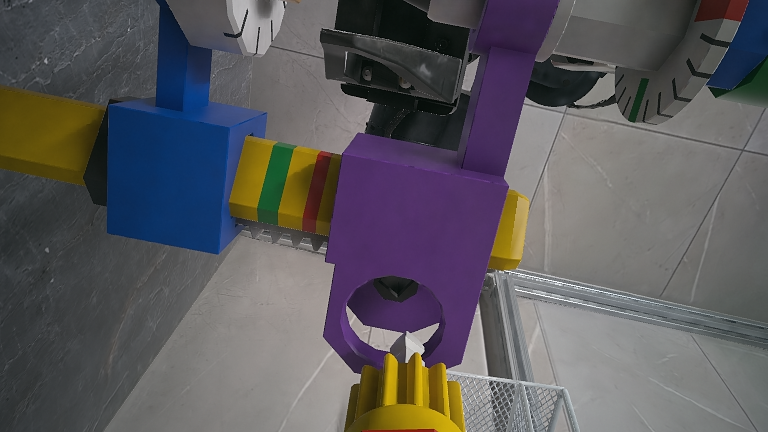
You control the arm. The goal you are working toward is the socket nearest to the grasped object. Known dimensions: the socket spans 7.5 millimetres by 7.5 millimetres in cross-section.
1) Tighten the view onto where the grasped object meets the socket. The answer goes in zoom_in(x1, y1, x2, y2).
zoom_in(270, 210, 490, 430)
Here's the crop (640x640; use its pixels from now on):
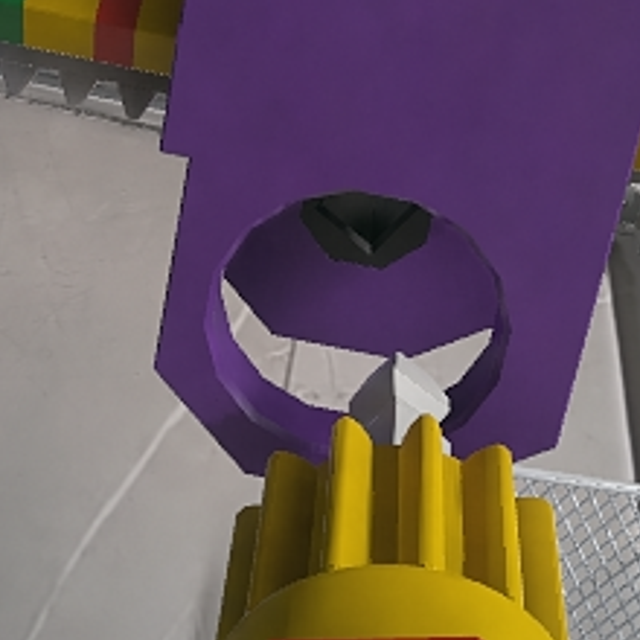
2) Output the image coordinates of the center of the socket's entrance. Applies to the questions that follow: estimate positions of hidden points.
(367, 206)
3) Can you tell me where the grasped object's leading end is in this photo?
(399, 376)
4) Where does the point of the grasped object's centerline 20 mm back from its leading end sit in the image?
(396, 520)
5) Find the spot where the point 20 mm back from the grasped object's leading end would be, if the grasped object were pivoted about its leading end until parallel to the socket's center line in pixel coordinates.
(394, 502)
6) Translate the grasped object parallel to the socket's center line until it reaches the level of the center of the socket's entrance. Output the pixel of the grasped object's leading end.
(404, 238)
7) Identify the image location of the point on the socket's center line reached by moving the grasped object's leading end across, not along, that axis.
(355, 338)
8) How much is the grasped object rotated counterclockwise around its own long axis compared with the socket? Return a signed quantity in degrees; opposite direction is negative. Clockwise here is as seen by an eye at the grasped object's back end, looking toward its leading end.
1
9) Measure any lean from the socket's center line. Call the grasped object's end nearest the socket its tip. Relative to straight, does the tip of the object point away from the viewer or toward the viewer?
toward
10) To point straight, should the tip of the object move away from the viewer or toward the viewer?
away
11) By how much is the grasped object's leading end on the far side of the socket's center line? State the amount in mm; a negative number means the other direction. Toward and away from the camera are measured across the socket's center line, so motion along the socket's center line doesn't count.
4
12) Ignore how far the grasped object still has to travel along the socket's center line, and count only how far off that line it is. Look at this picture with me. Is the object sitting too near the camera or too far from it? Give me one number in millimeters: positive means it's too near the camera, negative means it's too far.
-4 mm
